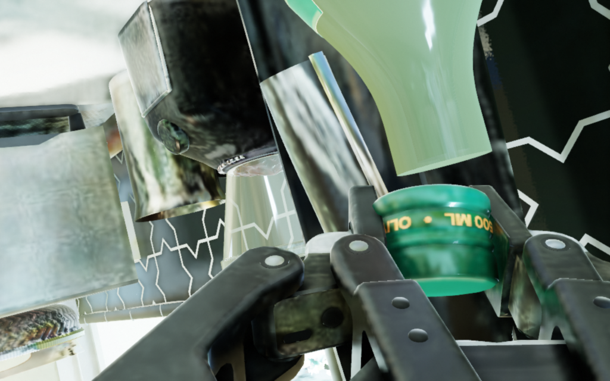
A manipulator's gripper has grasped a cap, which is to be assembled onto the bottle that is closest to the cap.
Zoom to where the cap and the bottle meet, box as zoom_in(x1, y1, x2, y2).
zoom_in(340, 111, 610, 381)
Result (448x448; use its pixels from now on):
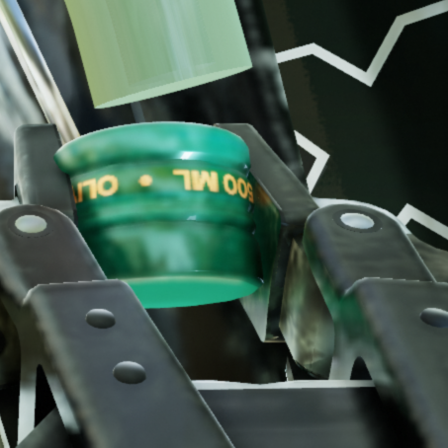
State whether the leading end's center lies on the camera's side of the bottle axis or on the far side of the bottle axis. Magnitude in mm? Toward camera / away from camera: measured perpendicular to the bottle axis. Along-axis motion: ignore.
Can't tell exactly from this view: somewhere between 5.0 mm to the camera's side and 7.0 mm to the far side. I'd look again from closer, or from another side.
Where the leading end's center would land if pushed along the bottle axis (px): x=133, y=98
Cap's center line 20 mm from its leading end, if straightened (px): x=179, y=271
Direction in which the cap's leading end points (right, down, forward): [-0.01, -0.94, 0.33]
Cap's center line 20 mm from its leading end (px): x=157, y=273
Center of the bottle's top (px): x=172, y=87
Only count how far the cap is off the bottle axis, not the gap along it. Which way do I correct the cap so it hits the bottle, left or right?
right
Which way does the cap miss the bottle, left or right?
left
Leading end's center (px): x=147, y=151
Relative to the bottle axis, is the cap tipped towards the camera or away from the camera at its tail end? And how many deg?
Towards, 18°
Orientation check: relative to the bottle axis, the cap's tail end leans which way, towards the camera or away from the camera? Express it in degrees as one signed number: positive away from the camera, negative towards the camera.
-18
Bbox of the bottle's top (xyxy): [93, 65, 251, 108]
